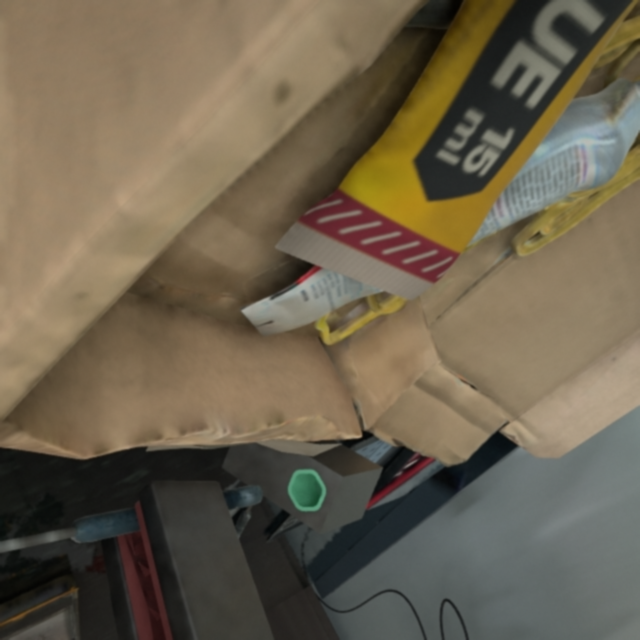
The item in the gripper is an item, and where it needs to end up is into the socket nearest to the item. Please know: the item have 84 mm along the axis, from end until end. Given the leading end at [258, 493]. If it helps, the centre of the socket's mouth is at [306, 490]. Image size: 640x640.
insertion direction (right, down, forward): [0.48, 0.13, 0.87]
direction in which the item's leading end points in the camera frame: [0.58, 0.10, 0.81]
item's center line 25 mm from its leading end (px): [184, 508]
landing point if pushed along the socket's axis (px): [318, 480]
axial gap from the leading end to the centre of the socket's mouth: 31.6 mm
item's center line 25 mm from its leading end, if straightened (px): [193, 508]
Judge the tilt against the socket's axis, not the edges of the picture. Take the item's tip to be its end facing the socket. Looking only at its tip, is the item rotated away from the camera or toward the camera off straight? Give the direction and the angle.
Toward the camera, 6°
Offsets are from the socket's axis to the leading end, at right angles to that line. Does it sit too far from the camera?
No.
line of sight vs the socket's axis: 31°
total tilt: 6°
